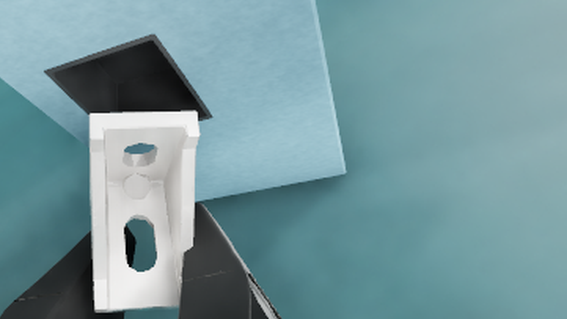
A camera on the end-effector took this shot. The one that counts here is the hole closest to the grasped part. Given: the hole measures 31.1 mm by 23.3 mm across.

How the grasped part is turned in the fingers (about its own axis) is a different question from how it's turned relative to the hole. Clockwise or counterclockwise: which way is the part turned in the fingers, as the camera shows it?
clockwise
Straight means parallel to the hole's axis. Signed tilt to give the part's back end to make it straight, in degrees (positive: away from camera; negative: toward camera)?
-2°
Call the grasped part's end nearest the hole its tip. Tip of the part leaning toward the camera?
Yes
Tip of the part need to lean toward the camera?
No
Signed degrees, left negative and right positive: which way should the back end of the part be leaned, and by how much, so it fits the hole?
-2°
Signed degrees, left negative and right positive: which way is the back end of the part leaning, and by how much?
+2°
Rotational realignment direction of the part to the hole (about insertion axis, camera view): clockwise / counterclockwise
counterclockwise
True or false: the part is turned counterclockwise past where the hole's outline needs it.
False
